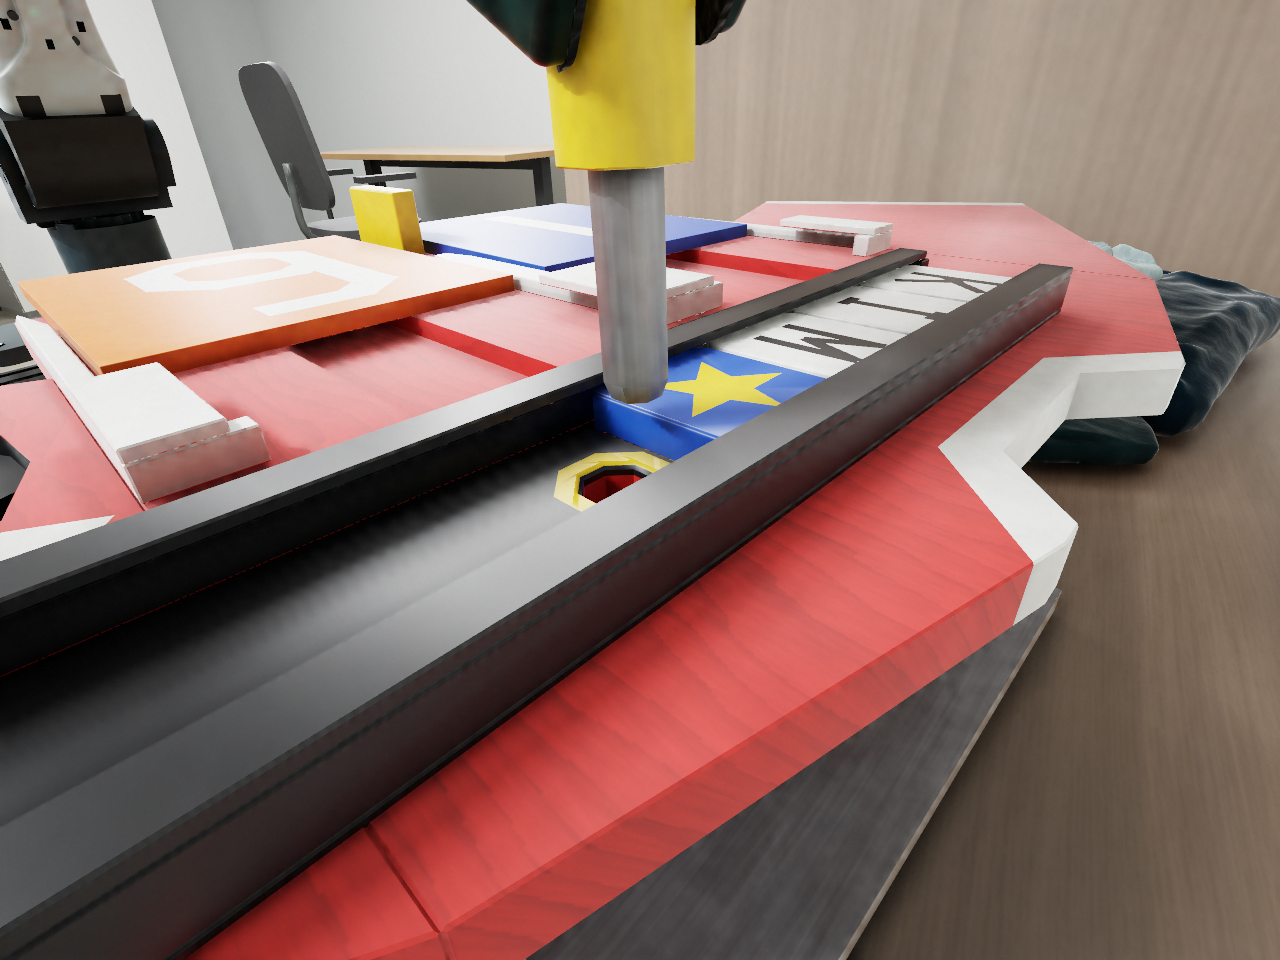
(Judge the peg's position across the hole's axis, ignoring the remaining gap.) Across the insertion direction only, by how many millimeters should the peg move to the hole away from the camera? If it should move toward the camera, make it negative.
-5.7 mm

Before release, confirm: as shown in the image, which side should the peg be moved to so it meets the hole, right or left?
Left

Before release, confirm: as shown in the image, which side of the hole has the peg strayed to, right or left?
Right
